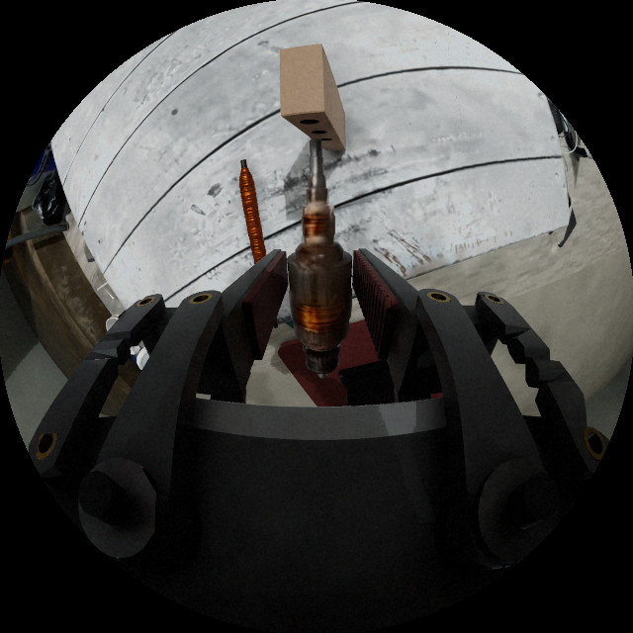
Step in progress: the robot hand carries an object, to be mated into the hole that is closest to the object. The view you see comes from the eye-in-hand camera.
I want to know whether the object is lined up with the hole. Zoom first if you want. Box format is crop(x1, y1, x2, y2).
crop(270, 100, 370, 200)
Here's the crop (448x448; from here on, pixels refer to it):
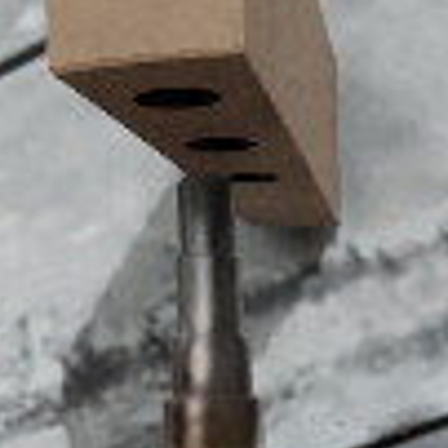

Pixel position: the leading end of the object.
(205, 178)

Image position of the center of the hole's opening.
(220, 144)

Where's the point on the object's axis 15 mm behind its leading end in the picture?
(209, 312)

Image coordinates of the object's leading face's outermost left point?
(176, 179)

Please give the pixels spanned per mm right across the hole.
9.6

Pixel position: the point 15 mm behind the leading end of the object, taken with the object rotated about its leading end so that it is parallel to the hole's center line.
(208, 312)

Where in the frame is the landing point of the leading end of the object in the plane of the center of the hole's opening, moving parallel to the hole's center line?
(203, 136)

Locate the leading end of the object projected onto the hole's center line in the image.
(221, 185)

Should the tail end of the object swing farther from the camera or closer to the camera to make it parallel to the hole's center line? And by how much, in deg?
1° farther

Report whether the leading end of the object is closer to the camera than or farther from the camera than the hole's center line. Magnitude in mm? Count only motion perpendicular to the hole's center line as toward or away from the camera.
Can't tell exactly from this view: probably between 8 mm closer and 2 mm farther. A closer look or another angle would help.

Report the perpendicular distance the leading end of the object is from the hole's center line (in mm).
5
